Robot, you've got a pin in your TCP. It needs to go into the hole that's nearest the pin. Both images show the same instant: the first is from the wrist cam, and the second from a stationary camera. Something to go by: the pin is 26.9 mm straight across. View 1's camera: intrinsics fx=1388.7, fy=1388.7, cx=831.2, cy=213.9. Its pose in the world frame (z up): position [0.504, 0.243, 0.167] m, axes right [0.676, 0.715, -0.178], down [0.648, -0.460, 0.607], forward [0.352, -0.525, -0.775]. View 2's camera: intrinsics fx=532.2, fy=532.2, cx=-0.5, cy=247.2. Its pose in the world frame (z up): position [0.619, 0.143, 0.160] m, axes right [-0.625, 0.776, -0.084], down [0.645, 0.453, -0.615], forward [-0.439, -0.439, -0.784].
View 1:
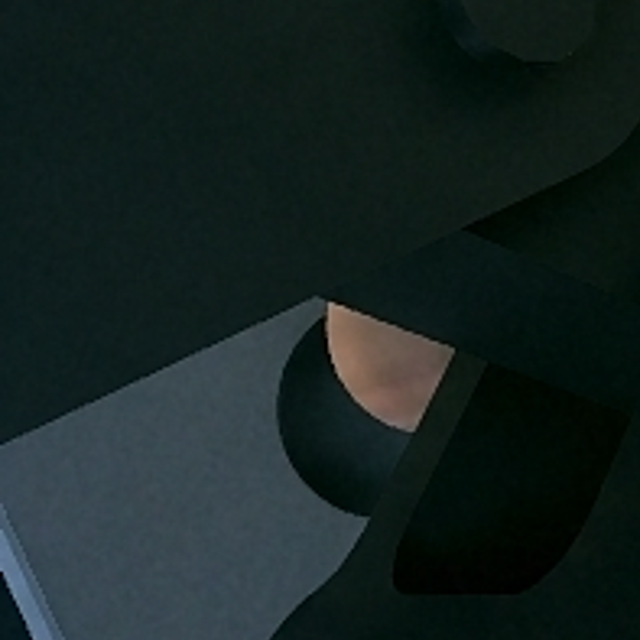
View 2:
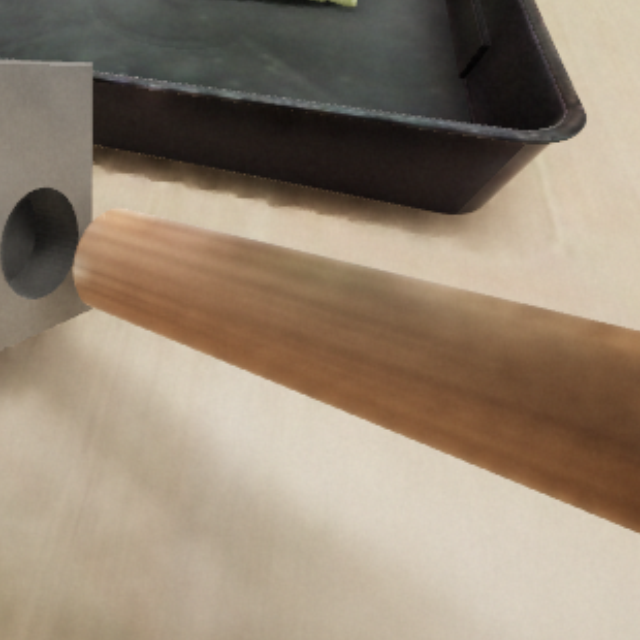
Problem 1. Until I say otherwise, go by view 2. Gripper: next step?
Tilt the pin's tail end 5 deg toward the top of the picture, pivoting on its leading end. Move the pin 0.009 m toward the viewer. Then slide it straight in.
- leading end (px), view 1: (424, 329)
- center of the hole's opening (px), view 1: (394, 404)
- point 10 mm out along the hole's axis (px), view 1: (419, 399)
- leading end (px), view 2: (102, 256)
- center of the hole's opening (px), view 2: (41, 244)
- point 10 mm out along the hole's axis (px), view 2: (70, 250)
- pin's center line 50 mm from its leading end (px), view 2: (305, 322)
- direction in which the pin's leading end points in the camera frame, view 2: [-0.67, -0.25, 0.70]
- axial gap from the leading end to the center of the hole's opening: 0.014 m
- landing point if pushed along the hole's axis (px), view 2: (62, 247)
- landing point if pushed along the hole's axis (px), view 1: (388, 340)
